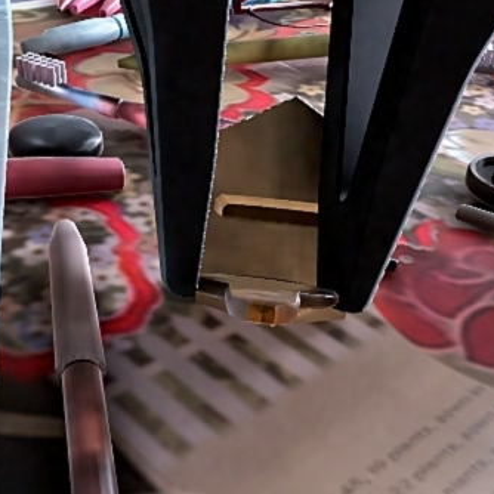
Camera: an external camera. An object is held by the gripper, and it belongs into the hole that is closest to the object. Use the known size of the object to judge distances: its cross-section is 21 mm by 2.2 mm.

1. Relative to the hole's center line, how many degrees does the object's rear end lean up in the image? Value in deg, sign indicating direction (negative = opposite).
-1
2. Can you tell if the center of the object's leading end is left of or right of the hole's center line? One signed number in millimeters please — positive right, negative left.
-3.4
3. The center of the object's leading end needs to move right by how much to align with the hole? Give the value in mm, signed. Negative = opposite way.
3.4
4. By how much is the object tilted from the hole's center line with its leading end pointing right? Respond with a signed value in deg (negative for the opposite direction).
0
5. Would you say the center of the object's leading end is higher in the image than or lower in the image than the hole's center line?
Lower
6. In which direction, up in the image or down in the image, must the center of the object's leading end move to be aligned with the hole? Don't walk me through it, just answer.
Up
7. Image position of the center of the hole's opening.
(283, 211)
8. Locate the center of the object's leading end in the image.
(262, 281)
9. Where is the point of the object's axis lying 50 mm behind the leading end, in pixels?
(262, 308)
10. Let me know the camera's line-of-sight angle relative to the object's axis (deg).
3 degrees
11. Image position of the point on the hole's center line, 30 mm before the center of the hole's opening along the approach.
(288, 197)
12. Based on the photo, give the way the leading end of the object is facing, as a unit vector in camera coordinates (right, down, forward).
[0.04, -0.07, 1.00]
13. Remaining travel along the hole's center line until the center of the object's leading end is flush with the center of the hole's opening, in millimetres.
Unclear when looking along the axis: about 0 to 5 mm. A look from the side would help.
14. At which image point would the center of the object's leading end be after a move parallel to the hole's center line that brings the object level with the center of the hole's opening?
(262, 281)
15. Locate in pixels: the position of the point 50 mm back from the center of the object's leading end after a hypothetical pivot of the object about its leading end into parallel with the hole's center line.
(259, 297)
